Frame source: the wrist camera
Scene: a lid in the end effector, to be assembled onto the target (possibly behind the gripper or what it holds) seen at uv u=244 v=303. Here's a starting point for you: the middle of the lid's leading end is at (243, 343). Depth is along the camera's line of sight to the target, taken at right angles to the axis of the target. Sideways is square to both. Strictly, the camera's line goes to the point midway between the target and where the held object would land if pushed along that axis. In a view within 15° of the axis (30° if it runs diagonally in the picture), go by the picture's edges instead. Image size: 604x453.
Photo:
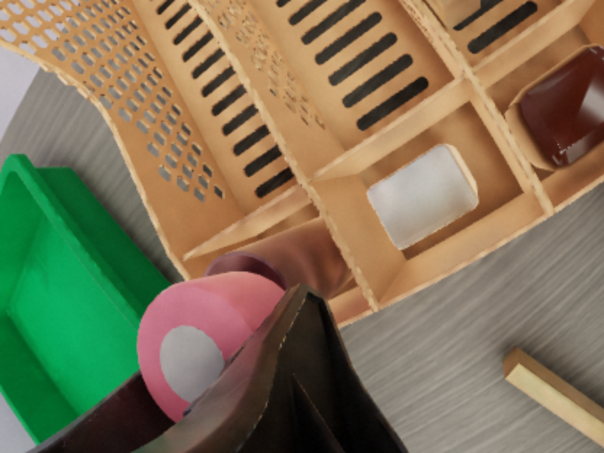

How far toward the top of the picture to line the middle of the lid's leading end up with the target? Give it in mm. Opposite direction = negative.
11.1

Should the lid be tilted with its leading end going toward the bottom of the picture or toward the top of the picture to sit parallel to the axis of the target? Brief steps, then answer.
Leading end at (243, 343)
20 mm back along its center line: (203, 360)
If it were straight, that would be at (206, 369)
The difference has a component of 8.8 px toward the top of the picture
At about 3.71 px/mm, that's 8.8 / 3.71 = 2.4 mm
Its back end leans asin(2.4 / 20) = 7° that way, so its leading end points toward the bottom of the picture
Answer: Up

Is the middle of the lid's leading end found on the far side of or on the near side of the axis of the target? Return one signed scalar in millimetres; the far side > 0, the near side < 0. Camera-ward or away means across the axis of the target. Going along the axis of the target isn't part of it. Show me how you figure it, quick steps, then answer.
Leading end at (243, 343), target at (244, 303)
Gap along the axis ≈ 32.8 mm
Pushed straight on, it lands at (287, 310)
Its miss has a component of 32.4 px to the near side
Scale that way ≈ 2.27 px/mm
Offset = 32.4 / 2.27 = 14.3 mm
Answer: -14.3
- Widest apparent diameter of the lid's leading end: 144 px
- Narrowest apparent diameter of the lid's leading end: 119 px
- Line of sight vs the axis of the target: 35 degrees
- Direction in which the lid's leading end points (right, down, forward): [0.55, 0.08, 0.83]
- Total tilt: 7 degrees
